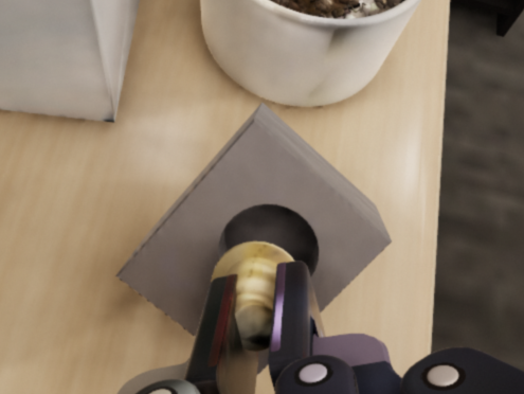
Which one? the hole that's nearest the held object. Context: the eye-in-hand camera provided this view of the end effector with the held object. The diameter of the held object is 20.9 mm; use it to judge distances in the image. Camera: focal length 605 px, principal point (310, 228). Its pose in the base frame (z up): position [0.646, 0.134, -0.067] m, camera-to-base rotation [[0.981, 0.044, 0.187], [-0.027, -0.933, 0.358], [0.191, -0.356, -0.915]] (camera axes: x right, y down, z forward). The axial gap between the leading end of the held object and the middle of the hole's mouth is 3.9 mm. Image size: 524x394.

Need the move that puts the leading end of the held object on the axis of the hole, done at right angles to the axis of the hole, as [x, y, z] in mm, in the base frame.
[2.0, 4.9, 4.4]

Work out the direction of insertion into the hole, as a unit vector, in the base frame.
[0.15, 0.63, -0.76]

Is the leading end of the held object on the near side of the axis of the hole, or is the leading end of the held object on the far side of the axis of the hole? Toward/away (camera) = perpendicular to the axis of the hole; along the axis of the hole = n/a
Far side

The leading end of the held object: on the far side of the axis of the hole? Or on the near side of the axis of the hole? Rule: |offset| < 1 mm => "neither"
Far side

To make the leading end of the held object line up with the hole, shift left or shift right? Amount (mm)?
1.6 mm right

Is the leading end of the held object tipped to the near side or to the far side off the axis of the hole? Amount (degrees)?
1.4 deg to the far side

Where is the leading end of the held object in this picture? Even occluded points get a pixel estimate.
(257, 284)

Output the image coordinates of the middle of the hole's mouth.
(268, 252)

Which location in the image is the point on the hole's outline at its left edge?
(218, 245)

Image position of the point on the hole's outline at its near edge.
(275, 204)

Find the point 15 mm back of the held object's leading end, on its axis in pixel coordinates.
(252, 311)

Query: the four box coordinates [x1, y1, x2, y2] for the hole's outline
[218, 204, 318, 298]

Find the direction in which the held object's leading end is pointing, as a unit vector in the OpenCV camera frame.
[-0.02, -0.29, 0.96]

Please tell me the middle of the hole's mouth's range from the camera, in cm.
14.2 cm

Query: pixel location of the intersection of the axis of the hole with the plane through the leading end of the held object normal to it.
(267, 258)

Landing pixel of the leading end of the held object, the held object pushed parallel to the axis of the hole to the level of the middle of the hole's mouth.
(258, 277)
